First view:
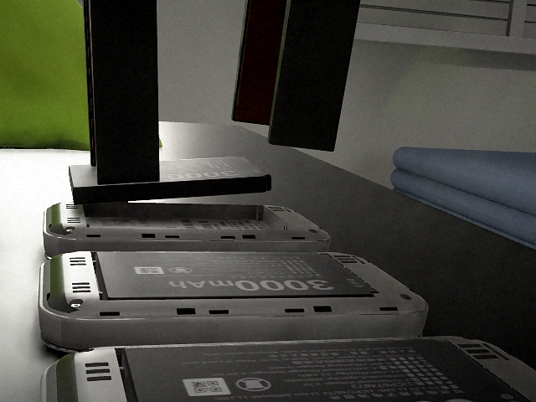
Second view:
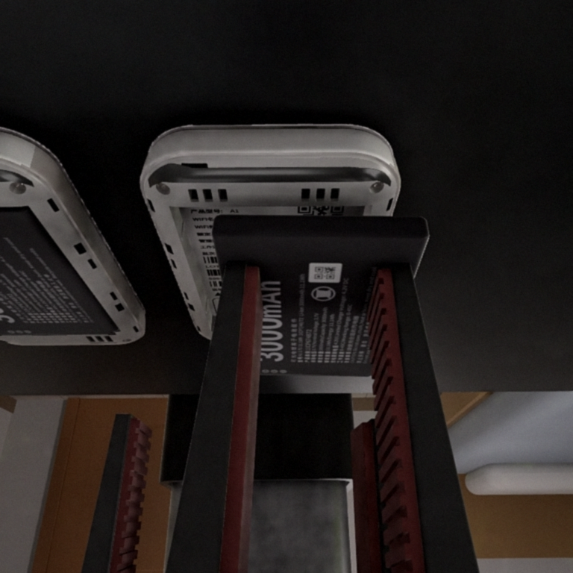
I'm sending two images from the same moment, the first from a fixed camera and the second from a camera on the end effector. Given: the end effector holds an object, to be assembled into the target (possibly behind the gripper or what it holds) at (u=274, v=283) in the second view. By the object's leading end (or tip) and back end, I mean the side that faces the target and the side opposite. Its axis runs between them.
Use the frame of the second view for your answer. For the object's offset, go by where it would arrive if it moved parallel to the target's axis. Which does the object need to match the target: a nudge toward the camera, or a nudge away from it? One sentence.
It needs a nudge away from the camera.
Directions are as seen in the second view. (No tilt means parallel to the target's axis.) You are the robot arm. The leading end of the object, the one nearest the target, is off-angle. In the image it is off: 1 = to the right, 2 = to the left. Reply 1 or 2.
1
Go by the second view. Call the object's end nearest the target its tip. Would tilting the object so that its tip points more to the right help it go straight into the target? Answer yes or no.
no
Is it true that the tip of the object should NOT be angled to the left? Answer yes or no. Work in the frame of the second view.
no
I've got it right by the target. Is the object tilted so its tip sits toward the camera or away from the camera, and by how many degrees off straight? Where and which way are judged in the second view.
Tip away from the camera, 5°
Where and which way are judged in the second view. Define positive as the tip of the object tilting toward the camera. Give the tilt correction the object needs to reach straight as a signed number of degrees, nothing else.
5
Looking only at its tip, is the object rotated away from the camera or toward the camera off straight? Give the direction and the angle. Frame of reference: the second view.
Away from the camera, 5°
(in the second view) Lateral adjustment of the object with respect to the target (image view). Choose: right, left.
Left
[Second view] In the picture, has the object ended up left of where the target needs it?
No
